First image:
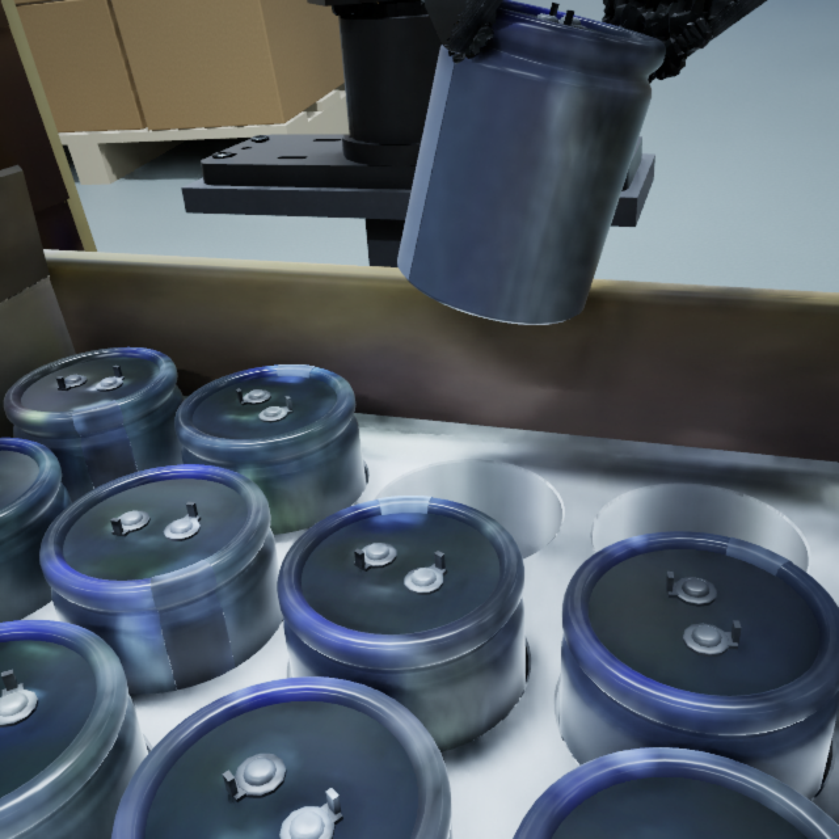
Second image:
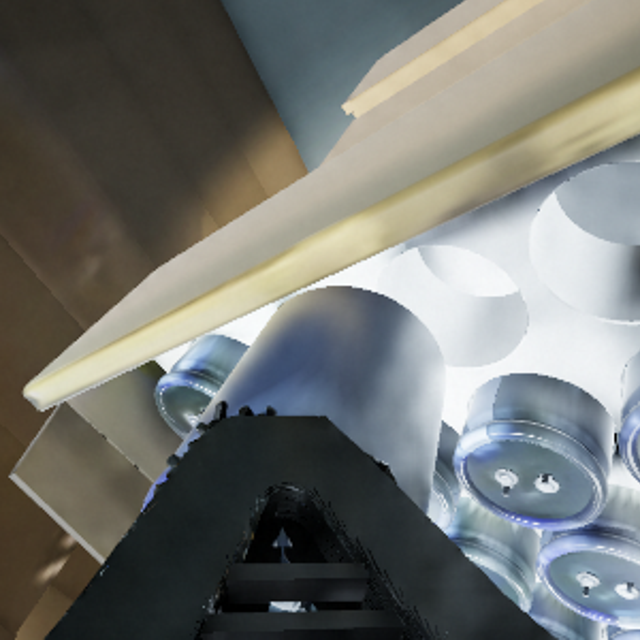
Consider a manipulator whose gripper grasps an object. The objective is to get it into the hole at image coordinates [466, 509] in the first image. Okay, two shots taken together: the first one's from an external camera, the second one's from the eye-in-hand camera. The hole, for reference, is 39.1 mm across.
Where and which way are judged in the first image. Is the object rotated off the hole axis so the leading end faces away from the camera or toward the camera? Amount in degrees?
0°

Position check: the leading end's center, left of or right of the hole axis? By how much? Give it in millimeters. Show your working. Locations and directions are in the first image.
Leading end at (490, 285), hole at (466, 509)
Gap along the axis ≈ 42.4 mm
Pushed straight in, it lands at (494, 465)
Its miss has a component of 29.3 px right
Scale that way ≈ 4.66 px/mm
Offset = 29.3 / 4.66 = 6.3 mm
So: right, 6.3 mm

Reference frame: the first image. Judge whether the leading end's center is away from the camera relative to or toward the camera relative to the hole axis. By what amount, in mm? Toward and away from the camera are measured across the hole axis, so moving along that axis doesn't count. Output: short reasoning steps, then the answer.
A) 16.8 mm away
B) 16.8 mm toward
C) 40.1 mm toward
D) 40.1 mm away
The first image: leading end at (490, 285), hole at (466, 509)
The second image: leading end at (350, 369), hole at (448, 311)
Let g be the gap along the axis, d the offset away from the first image's camera, and s the offset to the right in the first image
s ≈ 6.3 mm
In the first image it looks 44.4 mm out along the axis: 0.82 g + 0.57 d - 0.01 s = 44.4
In the second image it looks -12.9 mm across the axis (right is positive): -0.92 d + 0.4 s = -12.9
Solving: g = 42.6 mm, d = 16.8 mm
So: A

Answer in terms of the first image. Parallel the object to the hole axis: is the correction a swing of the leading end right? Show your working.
Leading end at (490, 285)
50 mm back along its center line: (560, 17)
If it were straight, that would be at (483, 10)
The difference has a component of 76.3 px right
At about 5.83 px/mm, that's 76.3 / 5.83 = 13.1 mm
Its rear end leans asin(13.1 / 50) = 15° that way, so its leading end points left
So: yes
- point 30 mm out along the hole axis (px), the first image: (460, 379)
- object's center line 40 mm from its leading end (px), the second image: (290, 518)
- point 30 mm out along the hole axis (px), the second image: (412, 391)
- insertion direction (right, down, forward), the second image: [0.40, -0.58, 0.71]
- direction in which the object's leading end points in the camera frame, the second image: [0.24, -0.44, 0.86]
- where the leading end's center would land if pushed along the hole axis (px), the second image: (414, 255)
